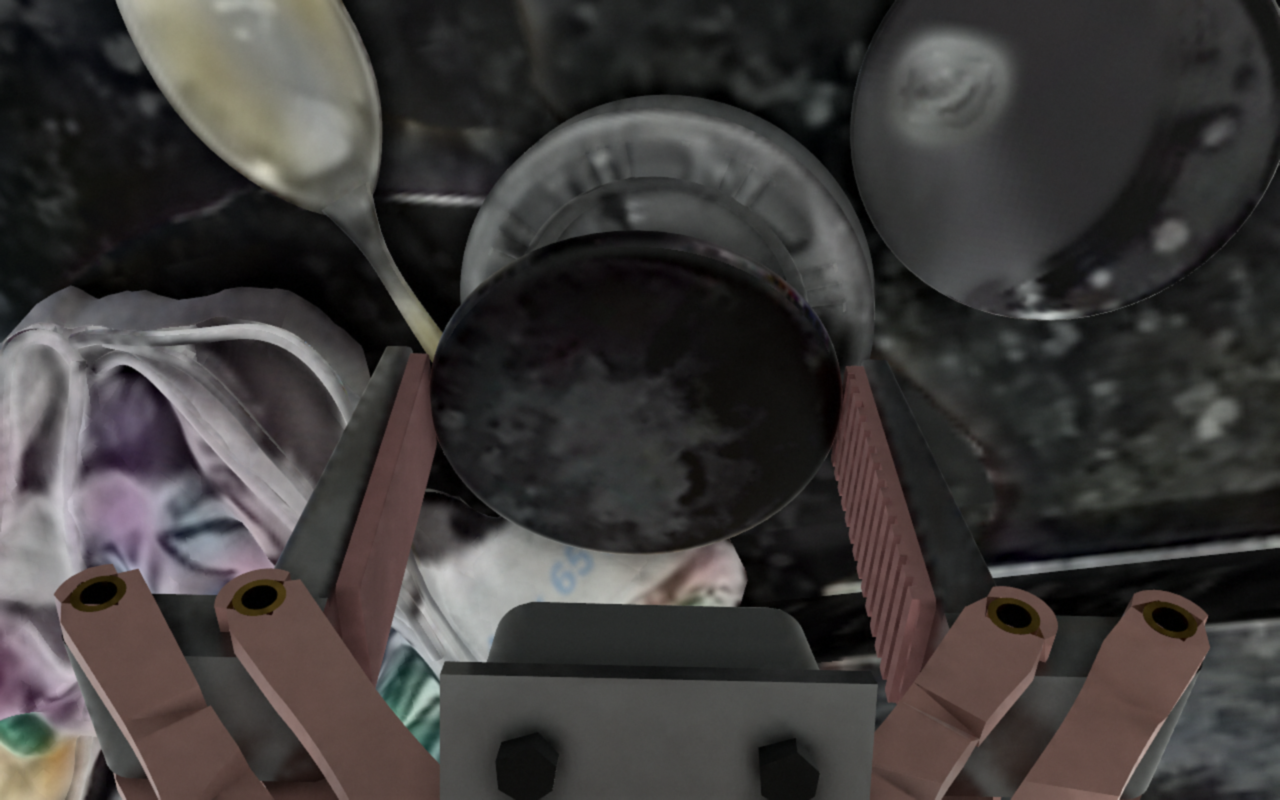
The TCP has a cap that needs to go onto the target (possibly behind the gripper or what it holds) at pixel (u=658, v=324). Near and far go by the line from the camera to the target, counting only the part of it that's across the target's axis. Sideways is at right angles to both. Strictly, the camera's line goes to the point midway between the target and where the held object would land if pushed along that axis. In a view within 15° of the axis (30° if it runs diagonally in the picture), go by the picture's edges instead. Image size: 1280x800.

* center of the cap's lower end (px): (635, 402)
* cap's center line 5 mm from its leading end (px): (635, 422)
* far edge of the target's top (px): (593, 472)
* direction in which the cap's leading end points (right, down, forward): [0.01, -0.65, 0.76]
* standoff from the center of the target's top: 18 mm
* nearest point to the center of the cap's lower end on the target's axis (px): (639, 365)
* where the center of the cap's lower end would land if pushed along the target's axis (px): (654, 359)
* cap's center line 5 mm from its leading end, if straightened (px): (630, 415)
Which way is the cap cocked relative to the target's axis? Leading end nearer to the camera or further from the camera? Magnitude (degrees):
9.2 degrees nearer
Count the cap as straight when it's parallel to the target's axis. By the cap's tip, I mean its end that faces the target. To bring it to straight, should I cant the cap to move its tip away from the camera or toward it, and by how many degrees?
Tip away from the camera, 9.2°
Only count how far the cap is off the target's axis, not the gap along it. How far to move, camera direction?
7 mm toward the camera.
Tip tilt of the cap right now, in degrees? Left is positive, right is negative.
+14.7°
